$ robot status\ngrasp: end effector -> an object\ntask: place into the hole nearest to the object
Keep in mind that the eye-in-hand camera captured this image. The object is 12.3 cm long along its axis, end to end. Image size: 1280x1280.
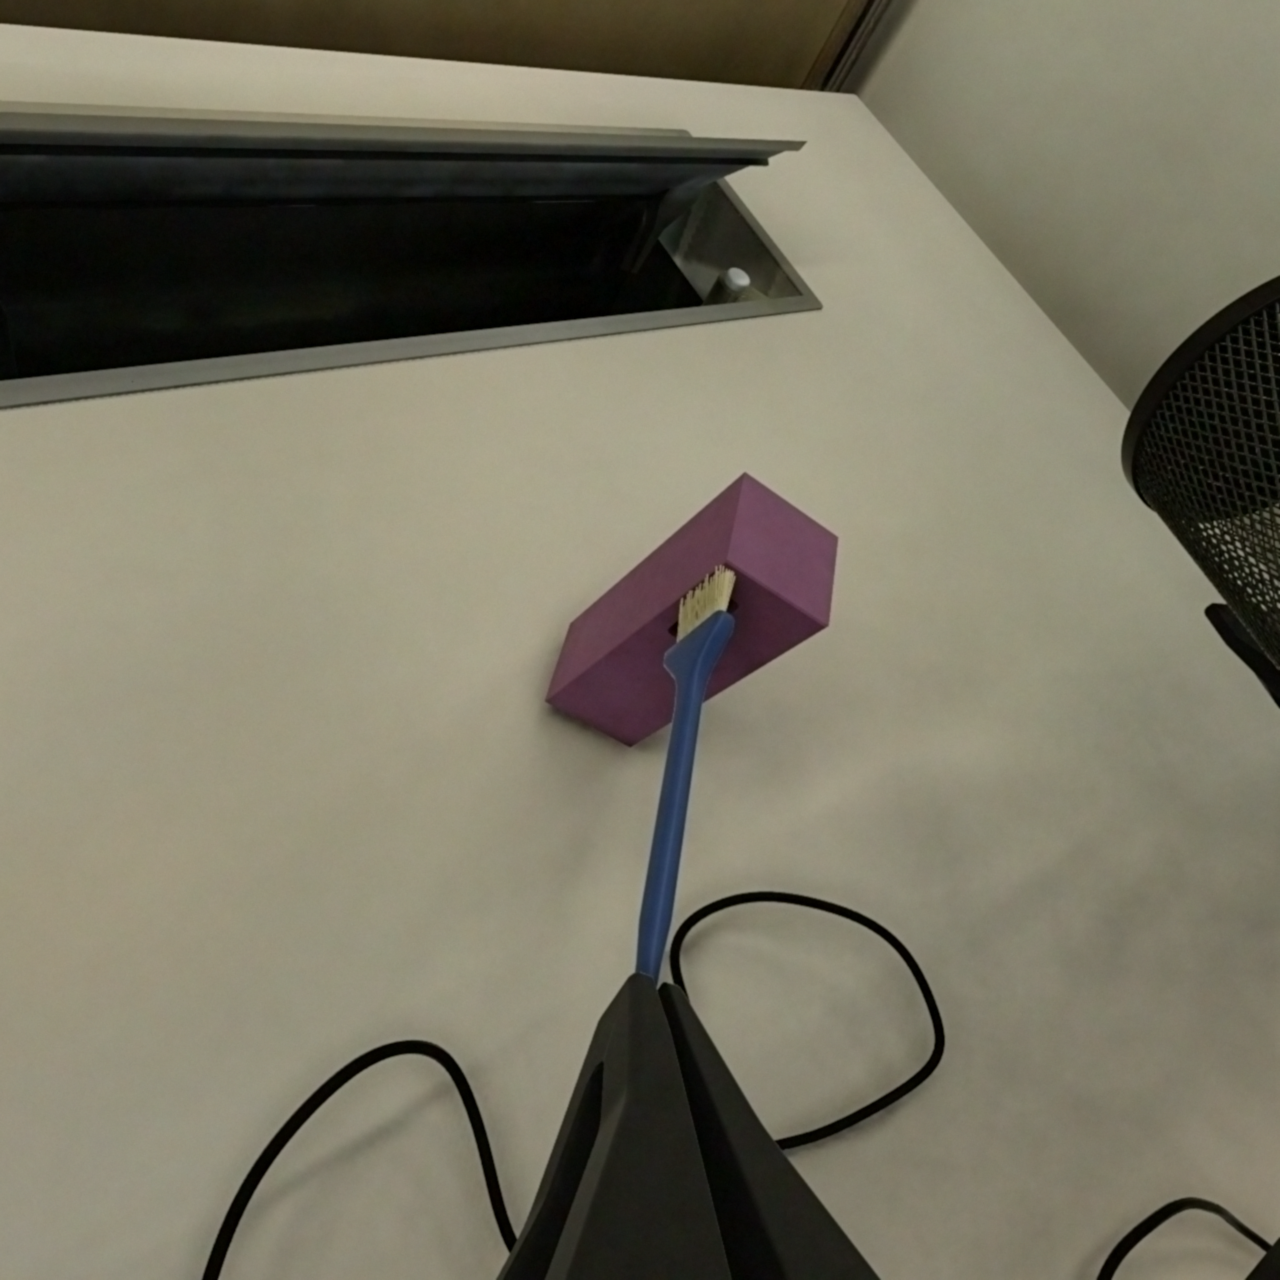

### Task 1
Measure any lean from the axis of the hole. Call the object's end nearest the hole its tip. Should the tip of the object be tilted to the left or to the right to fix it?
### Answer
The tip should be tilted to the right.
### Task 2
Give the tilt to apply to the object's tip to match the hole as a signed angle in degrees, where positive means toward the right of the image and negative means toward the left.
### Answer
+2°
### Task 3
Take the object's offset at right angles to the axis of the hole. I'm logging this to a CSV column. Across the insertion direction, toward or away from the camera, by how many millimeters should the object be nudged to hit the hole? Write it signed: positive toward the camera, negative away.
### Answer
-15.5
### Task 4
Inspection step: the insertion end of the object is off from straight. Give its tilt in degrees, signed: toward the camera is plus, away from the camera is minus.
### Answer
-7°
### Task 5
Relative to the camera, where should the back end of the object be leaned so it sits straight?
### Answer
Away from the camera
